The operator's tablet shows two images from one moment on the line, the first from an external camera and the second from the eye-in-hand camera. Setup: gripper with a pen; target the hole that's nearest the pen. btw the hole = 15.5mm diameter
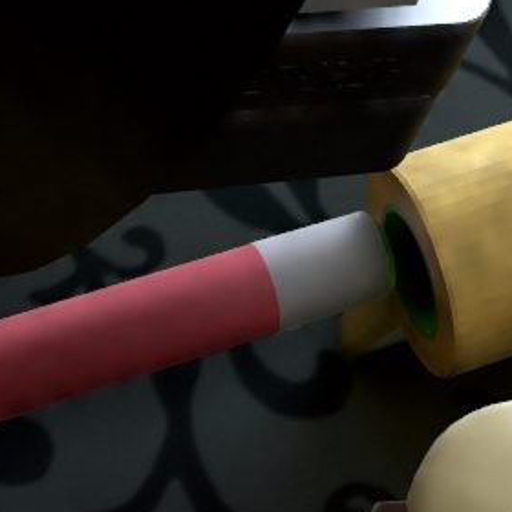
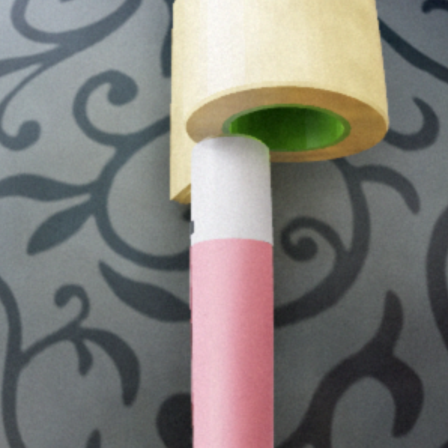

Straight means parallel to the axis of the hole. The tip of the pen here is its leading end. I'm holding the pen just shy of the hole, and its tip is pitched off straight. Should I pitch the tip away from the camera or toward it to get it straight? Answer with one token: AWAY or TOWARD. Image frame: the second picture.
TOWARD

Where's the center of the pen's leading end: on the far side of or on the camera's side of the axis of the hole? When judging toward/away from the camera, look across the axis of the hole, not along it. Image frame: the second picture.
far side
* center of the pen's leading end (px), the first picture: (380, 251)
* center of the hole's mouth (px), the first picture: (409, 271)
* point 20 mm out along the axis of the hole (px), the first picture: (257, 321)
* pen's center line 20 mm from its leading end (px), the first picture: (232, 298)
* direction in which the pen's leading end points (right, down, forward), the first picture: [0.90, -0.26, 0.35]
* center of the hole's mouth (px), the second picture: (286, 130)
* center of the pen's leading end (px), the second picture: (230, 145)
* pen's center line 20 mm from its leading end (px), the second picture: (232, 274)
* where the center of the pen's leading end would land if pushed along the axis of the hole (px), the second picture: (230, 144)
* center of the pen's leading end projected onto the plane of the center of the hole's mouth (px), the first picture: (382, 251)

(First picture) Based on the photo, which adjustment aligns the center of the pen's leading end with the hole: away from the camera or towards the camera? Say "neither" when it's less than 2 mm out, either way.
towards
